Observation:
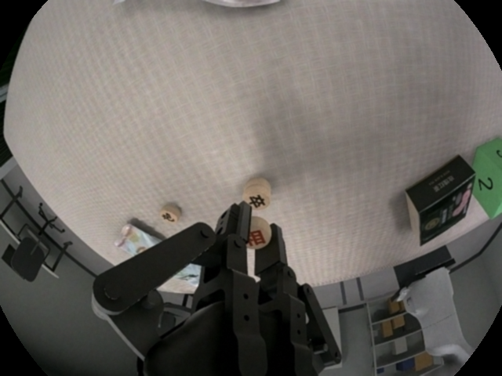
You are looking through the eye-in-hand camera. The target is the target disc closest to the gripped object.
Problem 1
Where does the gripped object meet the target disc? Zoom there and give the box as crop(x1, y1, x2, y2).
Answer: crop(190, 160, 300, 270)
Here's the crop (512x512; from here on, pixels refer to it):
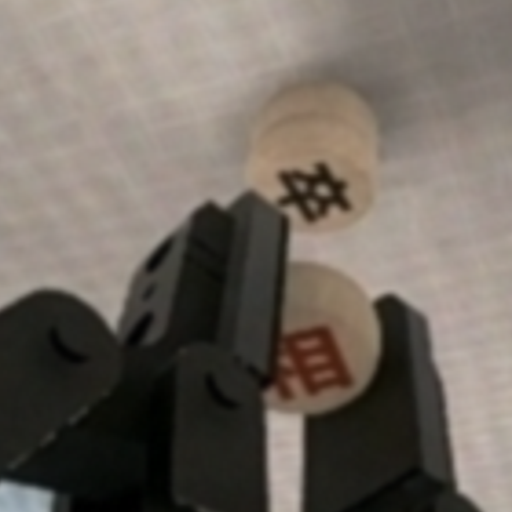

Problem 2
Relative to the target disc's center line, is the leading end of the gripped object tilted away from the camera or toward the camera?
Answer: away

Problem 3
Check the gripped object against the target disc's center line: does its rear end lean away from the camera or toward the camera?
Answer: toward

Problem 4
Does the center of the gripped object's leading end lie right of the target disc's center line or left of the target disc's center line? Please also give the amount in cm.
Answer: left, 0.05 cm

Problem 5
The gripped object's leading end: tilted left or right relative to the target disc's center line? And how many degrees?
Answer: left, 1.0°

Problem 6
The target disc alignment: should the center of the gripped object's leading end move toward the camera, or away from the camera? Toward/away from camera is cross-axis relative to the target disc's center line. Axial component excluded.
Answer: away

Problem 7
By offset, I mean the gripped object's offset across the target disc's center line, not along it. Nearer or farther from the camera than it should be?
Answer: nearer
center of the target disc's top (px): (311, 194)
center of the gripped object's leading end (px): (298, 316)
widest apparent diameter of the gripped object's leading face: 153 px
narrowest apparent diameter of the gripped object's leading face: 113 px
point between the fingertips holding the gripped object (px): (297, 314)
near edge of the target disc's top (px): (315, 146)
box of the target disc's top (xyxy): [248, 146, 375, 237]
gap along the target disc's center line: 3.16 cm
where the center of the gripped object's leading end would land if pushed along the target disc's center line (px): (310, 176)
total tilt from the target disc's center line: 10.7°
